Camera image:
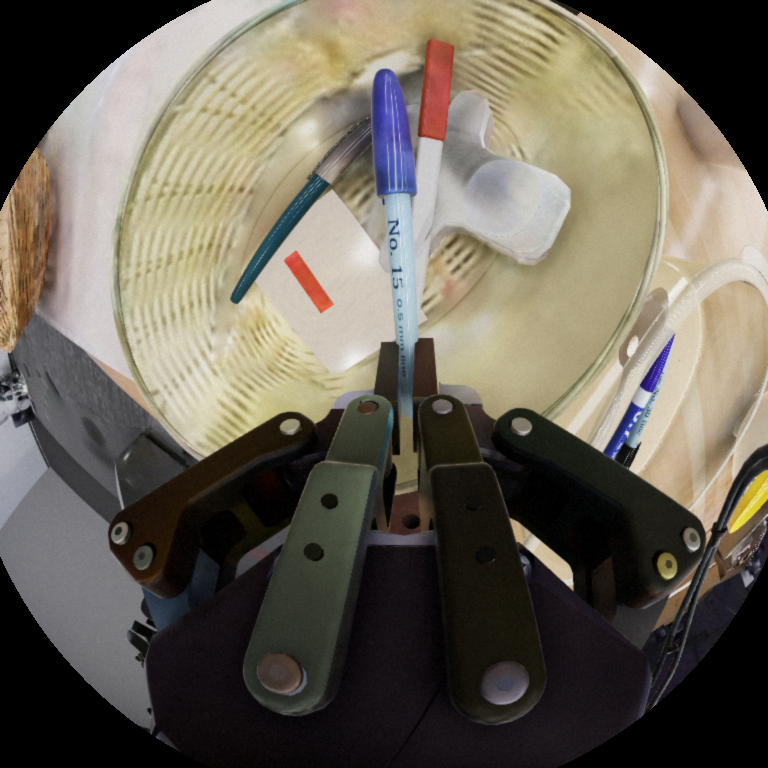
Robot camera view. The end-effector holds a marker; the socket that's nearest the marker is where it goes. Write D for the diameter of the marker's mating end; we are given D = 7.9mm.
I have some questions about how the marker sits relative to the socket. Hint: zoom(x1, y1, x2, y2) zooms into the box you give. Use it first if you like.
zoom(290, 340, 550, 600)
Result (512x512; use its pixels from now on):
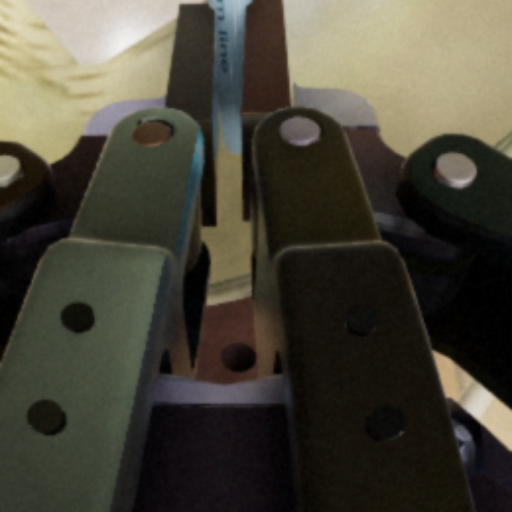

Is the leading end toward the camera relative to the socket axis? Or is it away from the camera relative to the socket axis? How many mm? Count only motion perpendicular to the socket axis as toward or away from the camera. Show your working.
Leading end at (237, 149), socket at (238, 357)
Gap along the axis ≈ 72.0 mm
Pushed straight in, it lands at (222, 344)
Its miss has a component of 11.5 px away from the camera
Scale that way ≈ 2.78 px/mm
Offset = 11.5 / 2.78 = 4.1 mm
Answer: away, 4.1 mm

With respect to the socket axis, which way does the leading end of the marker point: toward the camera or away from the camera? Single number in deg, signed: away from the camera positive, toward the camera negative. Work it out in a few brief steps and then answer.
Leading end at (237, 149)
20 mm back along its center line: (233, 61)
If it were straight, that would be at (242, 64)
The difference has a component of 3.0 px away from the camera
At about 2.41 px/mm, that's 3.0 / 2.41 = 1.2 mm
Its rear end leans asin(1.2 / 20) = 3° that way, so its leading end points toward the camera
Answer: -3

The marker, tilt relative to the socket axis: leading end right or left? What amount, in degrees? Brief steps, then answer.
Leading end at (237, 149)
20 mm back along its center line: (233, 61)
If it were straight, that would be at (242, 64)
The difference has a component of 8.9 px left
At about 5.17 px/mm, that's 8.9 / 5.17 = 1.7 mm
Its rear end leans asin(1.7 / 20) = 5° that way, so its leading end points right
Answer: right, 5 deg
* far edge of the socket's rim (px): (240, 343)
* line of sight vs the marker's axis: 58 deg
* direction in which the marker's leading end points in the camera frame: [0.07, 0.90, 0.44]
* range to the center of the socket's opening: 17.1 cm
